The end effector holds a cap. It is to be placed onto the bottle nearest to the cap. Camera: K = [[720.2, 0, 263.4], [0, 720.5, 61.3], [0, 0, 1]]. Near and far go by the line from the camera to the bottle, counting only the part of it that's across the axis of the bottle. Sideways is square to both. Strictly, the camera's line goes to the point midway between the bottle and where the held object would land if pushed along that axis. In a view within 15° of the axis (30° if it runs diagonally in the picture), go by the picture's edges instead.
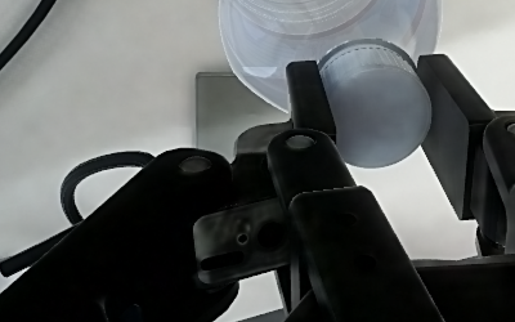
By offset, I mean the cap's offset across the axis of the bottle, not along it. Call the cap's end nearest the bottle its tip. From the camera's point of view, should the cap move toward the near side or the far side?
Toward the near side.
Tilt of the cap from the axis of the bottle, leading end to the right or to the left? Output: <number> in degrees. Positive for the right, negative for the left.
+0.2
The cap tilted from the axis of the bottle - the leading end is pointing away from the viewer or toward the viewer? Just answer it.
away
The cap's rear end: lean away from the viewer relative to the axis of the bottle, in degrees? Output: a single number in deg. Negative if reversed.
-5.8
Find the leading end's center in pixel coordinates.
[363, 90]
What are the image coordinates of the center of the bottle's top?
[354, 68]
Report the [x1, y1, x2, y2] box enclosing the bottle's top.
[308, 25, 400, 109]
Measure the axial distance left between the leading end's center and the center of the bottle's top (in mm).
8.5 mm
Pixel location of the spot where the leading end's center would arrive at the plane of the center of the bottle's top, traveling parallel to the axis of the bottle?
[356, 74]
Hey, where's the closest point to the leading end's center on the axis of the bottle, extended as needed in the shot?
[361, 84]
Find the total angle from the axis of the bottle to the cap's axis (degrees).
5.8 degrees
